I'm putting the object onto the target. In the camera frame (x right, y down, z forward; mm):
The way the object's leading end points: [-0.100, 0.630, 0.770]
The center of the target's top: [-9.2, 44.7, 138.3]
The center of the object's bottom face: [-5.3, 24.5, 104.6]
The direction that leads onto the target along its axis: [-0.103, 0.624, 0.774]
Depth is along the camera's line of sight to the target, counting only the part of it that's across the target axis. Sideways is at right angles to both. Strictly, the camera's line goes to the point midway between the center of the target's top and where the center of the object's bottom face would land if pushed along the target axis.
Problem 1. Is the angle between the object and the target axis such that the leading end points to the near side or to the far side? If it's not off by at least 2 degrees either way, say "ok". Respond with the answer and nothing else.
ok

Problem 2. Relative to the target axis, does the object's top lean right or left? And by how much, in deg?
0.2 degrees left

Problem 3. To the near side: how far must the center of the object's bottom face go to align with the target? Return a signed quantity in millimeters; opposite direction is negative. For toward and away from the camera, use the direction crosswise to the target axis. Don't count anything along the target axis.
-5.4
